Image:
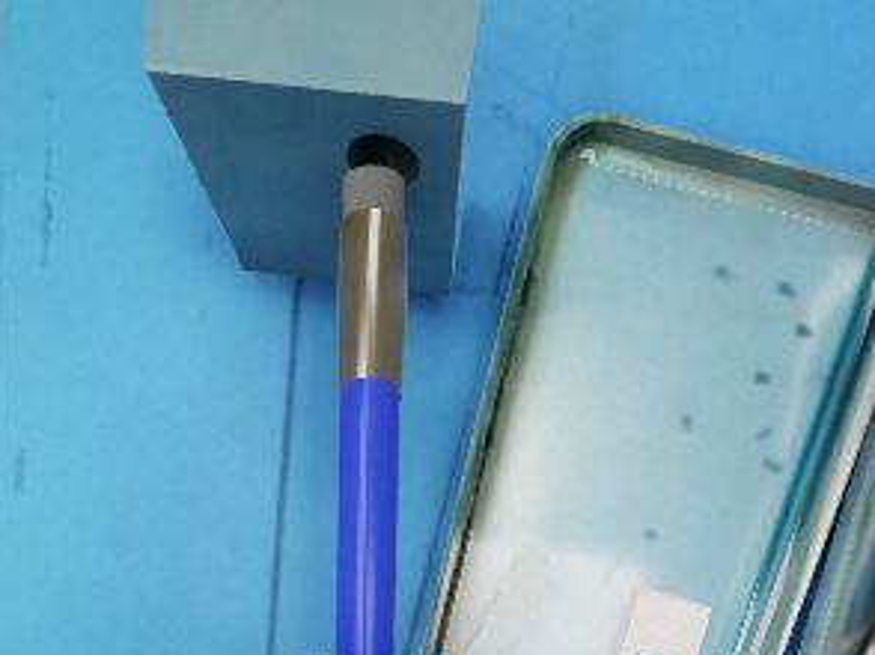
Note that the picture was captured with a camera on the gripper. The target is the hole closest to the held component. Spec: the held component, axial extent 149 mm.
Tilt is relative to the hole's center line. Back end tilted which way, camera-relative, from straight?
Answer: Toward the camera.
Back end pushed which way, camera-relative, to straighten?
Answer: Away from the camera.
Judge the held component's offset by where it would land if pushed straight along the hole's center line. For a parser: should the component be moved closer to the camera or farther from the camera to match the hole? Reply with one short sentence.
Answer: It should be moved farther from the camera.
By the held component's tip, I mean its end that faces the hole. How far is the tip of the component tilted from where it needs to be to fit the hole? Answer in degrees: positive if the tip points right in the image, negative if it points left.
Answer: -7.1°
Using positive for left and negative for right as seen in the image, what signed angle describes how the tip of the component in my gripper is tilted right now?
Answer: 7.1°
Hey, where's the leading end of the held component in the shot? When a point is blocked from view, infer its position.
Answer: (374, 182)
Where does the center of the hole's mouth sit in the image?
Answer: (383, 162)
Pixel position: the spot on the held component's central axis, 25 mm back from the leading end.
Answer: (370, 376)
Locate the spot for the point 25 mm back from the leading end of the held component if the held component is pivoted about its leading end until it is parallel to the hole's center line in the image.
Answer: (348, 376)
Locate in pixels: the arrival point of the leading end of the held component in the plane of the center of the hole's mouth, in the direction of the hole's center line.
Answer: (382, 124)
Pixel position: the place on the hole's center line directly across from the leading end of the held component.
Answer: (375, 216)
